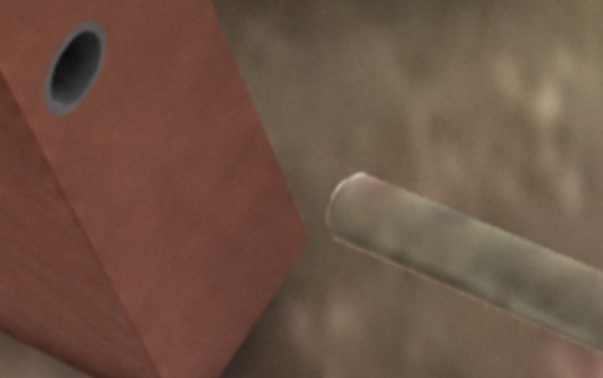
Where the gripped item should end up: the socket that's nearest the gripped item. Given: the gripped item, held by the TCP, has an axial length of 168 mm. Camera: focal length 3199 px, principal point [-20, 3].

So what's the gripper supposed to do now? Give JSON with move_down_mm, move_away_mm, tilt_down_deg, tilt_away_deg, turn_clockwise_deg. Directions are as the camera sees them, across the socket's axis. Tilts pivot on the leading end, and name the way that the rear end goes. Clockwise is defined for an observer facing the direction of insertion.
{"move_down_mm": -1.2, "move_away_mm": 1.0, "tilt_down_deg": 0, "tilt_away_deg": 1, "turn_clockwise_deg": 0}
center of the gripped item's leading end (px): [341, 202]
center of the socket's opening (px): [75, 68]
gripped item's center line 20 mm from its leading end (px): [565, 302]
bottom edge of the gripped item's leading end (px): [327, 235]
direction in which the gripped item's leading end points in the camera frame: [-0.77, -0.34, 0.55]
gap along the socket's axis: 27 mm
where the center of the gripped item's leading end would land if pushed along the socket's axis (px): [64, 79]
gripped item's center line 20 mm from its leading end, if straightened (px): [567, 303]
